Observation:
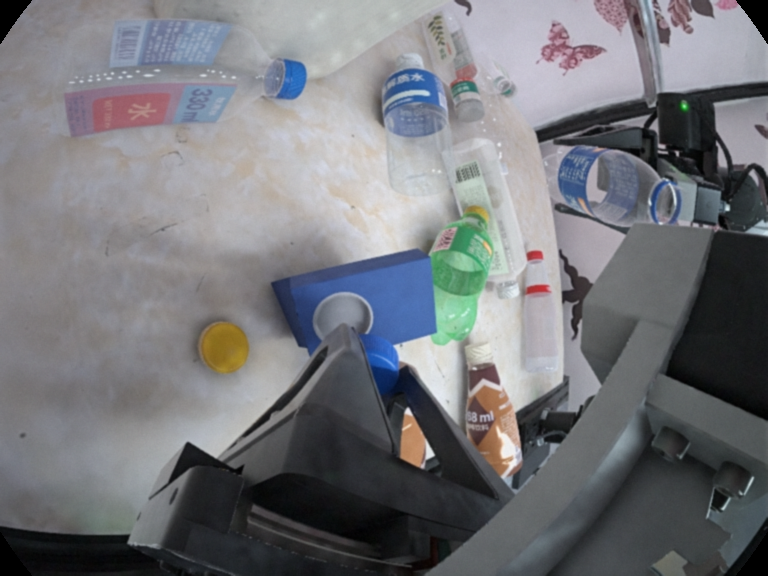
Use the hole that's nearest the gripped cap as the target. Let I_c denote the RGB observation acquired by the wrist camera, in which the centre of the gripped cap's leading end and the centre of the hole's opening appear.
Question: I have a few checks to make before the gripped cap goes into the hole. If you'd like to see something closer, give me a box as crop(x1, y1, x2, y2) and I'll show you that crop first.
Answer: crop(260, 220, 410, 370)
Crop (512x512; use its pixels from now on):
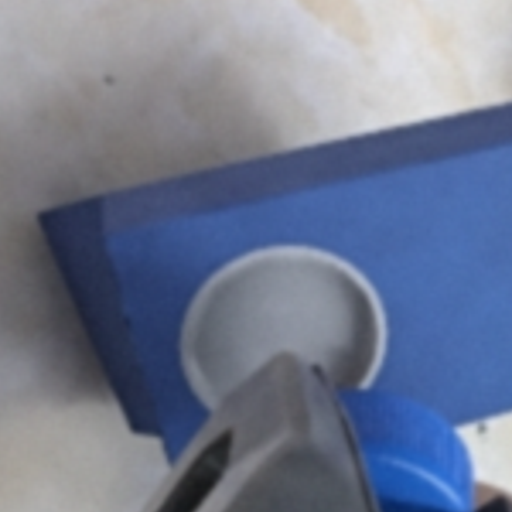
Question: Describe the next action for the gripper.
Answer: Tilt the gripped cap's rear end 17° to the right and 3° nearer to the camera, pivoting on its leading end. Shift the gripped cap 3.7 mm to the left and 4.2 mm nearer to the camera. Then guide it straight in.
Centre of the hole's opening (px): (284, 343)
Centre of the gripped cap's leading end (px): (360, 478)
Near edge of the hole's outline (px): (254, 260)
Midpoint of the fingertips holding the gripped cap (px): (380, 474)
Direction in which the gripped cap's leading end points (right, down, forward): [0.01, -0.47, 0.88]
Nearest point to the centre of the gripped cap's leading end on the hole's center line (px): (325, 463)
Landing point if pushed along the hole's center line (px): (314, 357)
